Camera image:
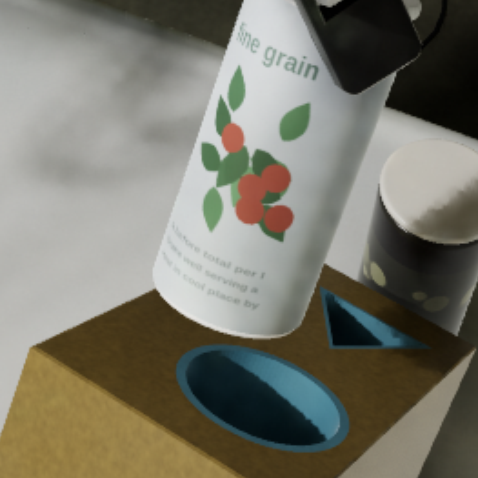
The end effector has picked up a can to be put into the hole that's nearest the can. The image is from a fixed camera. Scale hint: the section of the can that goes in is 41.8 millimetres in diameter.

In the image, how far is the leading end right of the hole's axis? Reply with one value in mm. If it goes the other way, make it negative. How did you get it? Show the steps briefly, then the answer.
Leading end at (225, 300), hole at (263, 395)
Gap along the axis ≈ 21.3 mm
Pushed straight in, it lands at (199, 368)
Its miss has a component of 69.8 px left
Scale that way ≈ 3.75 px/mm
Offset = 69.8 / 3.75 = 18.6 mm
Answer: -18.6
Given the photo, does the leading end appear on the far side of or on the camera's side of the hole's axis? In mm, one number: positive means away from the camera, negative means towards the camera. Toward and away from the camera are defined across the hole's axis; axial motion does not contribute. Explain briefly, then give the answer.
Leading end at (225, 300), hole at (263, 395)
Gap along the axis ≈ 21.3 mm
Pushed straight in, it lands at (199, 368)
Its miss has a component of 1.6 px away from the camera
Scale that way ≈ 1.8 px/mm
Offset = 1.6 / 1.8 = 0.9 mm
Answer: +0.9
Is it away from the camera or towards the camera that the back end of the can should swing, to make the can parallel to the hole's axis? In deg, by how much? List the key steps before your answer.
Leading end at (225, 300)
50 mm back along its center line: (289, 129)
If it were straight, that would be at (290, 130)
The difference has a component of 0.4 px away from the camera
At about 1.19 px/mm, that's 0.4 / 1.19 = 0.3 mm
Its back end leans asin(0.3 / 50) = 0° that way
Answer: 0°
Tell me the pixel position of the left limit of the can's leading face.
(153, 271)
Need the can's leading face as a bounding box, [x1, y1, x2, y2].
[151, 261, 297, 342]
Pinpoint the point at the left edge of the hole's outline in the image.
(187, 365)
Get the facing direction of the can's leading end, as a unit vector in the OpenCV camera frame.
[-0.34, 0.89, 0.30]
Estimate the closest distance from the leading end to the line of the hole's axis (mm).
18.6
